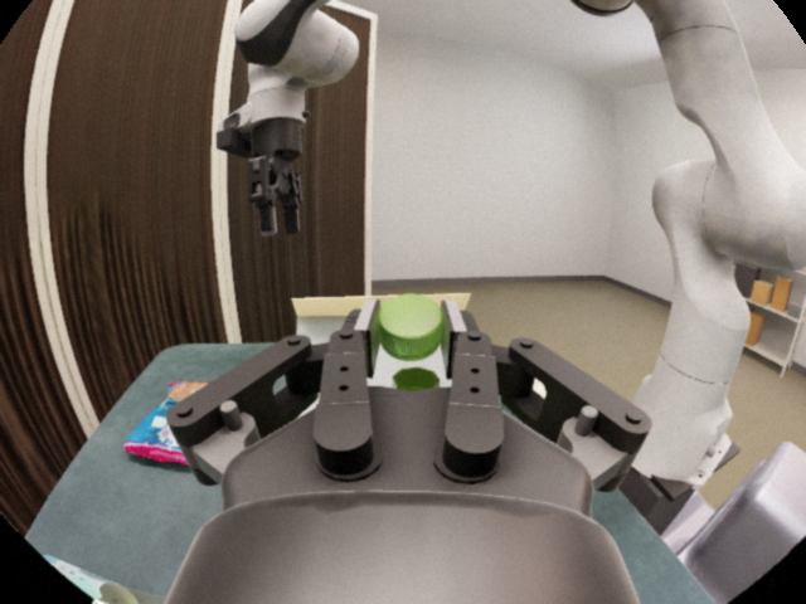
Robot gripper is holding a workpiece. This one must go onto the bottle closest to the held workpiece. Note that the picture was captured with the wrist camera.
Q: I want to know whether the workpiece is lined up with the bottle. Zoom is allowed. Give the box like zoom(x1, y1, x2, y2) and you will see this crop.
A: zoom(340, 290, 480, 430)
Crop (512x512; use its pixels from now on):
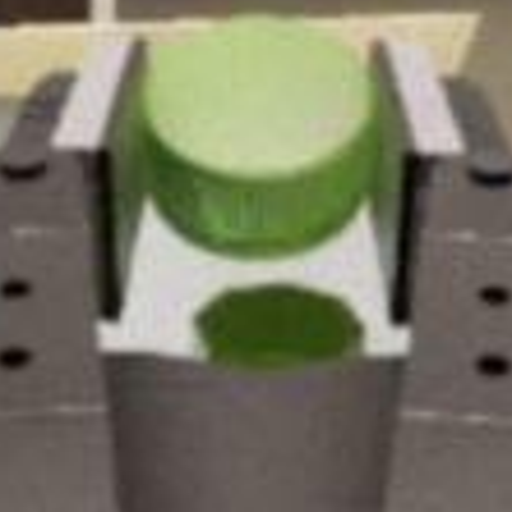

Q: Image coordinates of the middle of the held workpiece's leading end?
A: [257, 172]

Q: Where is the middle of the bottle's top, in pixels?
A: [279, 323]

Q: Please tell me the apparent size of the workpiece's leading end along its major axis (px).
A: 225 px

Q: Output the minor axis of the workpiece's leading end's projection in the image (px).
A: 168 px

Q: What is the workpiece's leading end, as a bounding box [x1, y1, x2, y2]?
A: [145, 92, 370, 261]

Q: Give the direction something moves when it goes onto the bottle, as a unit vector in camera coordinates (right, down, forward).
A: [-0.02, 0.95, 0.31]

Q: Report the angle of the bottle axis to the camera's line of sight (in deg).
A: 58 deg

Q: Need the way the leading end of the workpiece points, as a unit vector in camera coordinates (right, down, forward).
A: [0.01, 0.73, 0.68]

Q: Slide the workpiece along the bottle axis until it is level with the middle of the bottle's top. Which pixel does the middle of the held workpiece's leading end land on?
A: [252, 322]

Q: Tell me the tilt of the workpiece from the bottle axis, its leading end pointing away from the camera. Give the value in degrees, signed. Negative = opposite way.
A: 25

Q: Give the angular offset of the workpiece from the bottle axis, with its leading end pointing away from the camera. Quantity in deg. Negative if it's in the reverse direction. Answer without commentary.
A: 25

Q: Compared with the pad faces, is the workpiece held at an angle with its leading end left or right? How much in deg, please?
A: 0 deg

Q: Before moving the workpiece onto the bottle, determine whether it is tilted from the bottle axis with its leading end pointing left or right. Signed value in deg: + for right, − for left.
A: 1
